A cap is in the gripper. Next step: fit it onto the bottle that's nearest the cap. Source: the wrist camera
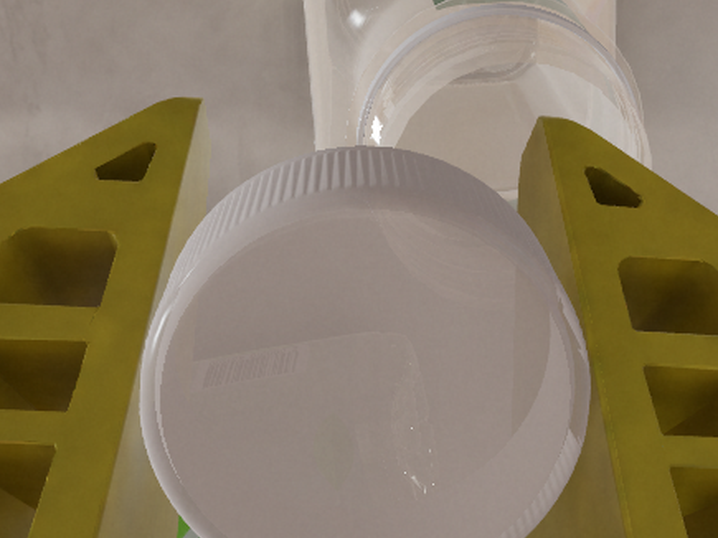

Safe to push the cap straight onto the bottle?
No. Swing the cap's rear end 5 degrees further from the camera, pivoting on its leading end. Shift the cap 20.2 mm to the right. Then guide it straight on.
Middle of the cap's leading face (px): [363, 341]
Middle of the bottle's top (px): [513, 186]
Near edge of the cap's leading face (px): [316, 150]
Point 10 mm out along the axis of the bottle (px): [525, 215]
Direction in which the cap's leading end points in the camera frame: [-0.05, -0.28, 0.96]
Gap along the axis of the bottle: 32.7 mm
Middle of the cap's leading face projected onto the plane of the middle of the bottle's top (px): [360, 220]
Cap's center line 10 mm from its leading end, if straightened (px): [365, 394]
